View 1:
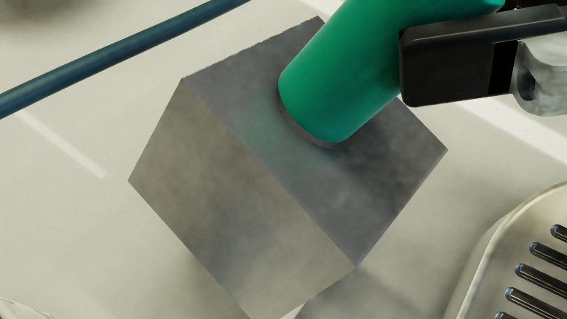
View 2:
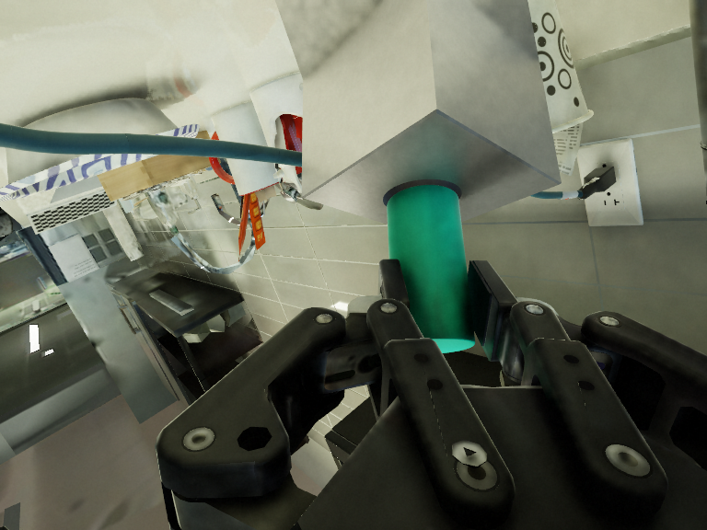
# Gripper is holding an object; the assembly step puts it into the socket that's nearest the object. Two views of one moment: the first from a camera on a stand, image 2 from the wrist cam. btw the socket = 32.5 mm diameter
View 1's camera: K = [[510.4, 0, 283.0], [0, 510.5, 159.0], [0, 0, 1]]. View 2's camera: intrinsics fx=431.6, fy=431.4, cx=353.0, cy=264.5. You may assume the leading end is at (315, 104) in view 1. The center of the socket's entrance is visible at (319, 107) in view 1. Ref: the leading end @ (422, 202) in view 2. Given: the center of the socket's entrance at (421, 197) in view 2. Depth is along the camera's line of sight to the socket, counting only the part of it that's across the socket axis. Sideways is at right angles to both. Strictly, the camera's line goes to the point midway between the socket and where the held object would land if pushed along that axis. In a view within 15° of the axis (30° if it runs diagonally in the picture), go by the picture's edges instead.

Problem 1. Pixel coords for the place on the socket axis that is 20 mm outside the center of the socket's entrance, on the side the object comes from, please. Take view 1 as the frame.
(354, 67)
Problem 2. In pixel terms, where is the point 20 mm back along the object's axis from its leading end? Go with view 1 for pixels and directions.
(355, 65)
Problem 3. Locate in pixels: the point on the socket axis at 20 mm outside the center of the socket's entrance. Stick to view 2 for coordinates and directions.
(425, 242)
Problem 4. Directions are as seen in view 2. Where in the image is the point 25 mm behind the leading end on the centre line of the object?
(427, 257)
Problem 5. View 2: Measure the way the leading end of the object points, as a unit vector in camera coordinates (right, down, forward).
[-0.02, -0.93, 0.37]
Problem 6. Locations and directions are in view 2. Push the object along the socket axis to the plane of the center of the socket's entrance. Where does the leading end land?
(421, 200)
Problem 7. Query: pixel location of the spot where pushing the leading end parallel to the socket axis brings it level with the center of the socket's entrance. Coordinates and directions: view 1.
(313, 106)
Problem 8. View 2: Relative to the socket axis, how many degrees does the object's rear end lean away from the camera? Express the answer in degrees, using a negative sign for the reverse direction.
-5
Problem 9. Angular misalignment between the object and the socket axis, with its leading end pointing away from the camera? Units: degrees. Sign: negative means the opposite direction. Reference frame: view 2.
5
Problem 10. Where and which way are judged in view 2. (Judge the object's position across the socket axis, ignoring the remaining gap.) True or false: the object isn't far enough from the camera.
False
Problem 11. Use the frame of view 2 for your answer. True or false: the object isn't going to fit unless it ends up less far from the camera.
True
